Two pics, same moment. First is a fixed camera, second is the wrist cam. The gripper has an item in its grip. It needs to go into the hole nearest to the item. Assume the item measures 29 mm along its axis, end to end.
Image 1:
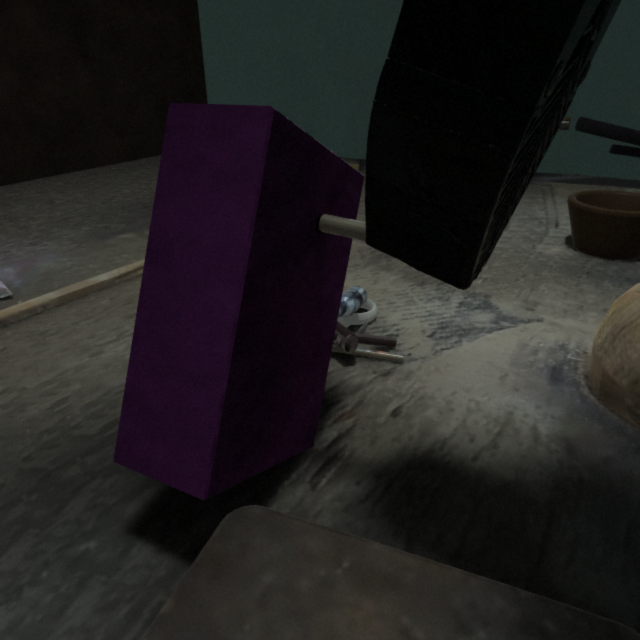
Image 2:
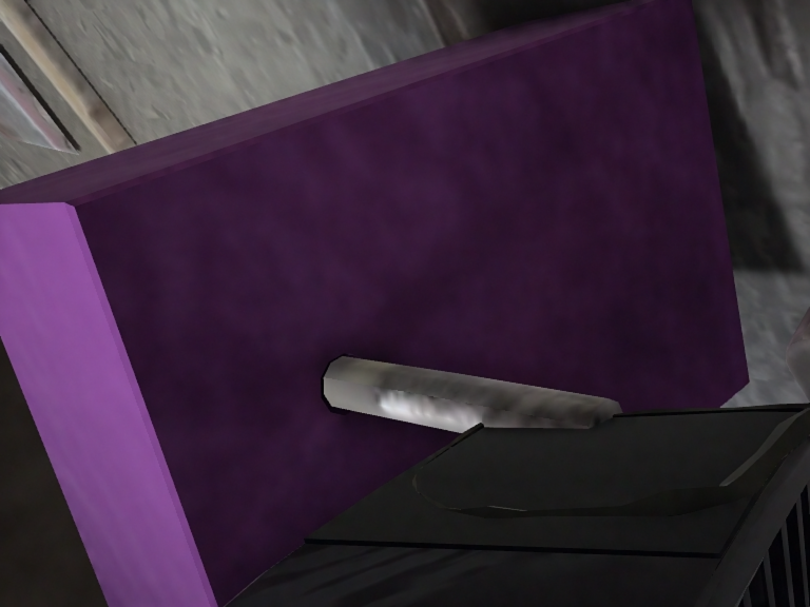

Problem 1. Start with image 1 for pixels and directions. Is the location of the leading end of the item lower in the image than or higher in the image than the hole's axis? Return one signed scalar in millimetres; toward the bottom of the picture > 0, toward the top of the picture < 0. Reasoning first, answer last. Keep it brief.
Leading end at [323, 222], hole at [320, 224]
Gap along the axis ≈ 0.4 mm
Pushed straight in, it lands at [322, 222]
Its miss has a component of 1.6 px toward the top of the picture
Scale that way ≈ 3.76 px/mm
Offset = 1.6 / 3.76 = 0.4 mm
Answer: -0.4

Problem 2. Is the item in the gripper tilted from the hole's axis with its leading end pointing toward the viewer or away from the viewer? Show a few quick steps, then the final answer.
If it were straight, the item would be seen about 64° from end-on
It's seen about 62° from end-on
Its rear end leans 64 - 62 = 2° toward the viewer, so its leading end points away from the viewer
Answer: away

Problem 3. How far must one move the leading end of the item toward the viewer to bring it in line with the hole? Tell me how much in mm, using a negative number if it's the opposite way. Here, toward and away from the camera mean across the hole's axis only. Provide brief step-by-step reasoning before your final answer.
Image 1: leading end at [323, 222], hole at [320, 224]
Image 2: leading end at [342, 382], hole at [345, 384]
Let g be the gap along the axis, d the offset away from image 1's camera, and s the offset downward in image 1
s ≈ -0.4 mm
In image 1 it looks 0.6 mm out along the axis: 0.9 g + 0.44 d = 0.6
In image 2 it looks -0.3 mm out along the axis: 0.63 g - 0.51 d + 0.59 s = -0.3
Solving: g = 0.4 mm, d = 0.6 mm
Answer: 0.6

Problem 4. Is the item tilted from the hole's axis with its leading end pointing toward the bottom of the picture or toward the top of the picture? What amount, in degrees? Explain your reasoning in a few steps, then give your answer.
Leading end at [323, 222]
10 mm back along its center line: [356, 229]
If it were straight, that would be at [357, 227]
The difference has a component of 1.8 px toward the bottom of the picture
At about 3.88 px/mm, that's 1.8 / 3.88 = 0.5 mm
Its rear end leans asin(0.5 / 10) = 3° that way, so its leading end points toward the top of the picture
Answer: up, 3°
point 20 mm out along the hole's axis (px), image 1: [391, 233]
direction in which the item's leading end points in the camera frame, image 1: [-0.87, -0.25, 0.43]
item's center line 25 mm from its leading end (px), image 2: [562, 425]
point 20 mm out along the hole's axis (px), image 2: [502, 416]
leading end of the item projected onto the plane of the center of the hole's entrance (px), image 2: [340, 381]
